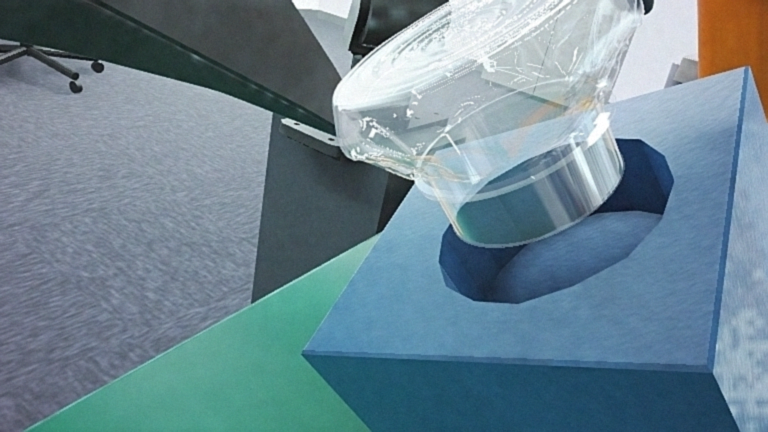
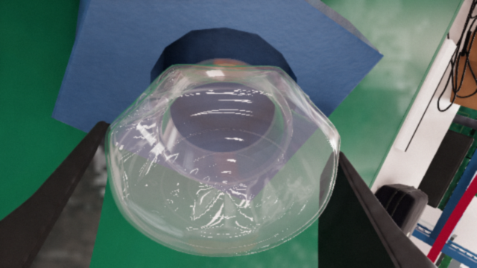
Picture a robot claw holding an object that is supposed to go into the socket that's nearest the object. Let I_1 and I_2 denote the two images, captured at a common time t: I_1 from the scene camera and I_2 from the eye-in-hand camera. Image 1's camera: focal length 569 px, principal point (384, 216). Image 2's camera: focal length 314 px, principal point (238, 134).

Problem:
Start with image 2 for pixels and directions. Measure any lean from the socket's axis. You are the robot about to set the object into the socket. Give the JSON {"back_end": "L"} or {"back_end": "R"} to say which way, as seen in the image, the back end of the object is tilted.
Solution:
{"back_end": "R"}
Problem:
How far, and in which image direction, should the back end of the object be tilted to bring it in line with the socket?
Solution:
3° to the left
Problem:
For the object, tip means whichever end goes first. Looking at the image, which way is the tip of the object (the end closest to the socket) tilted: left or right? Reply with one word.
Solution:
left
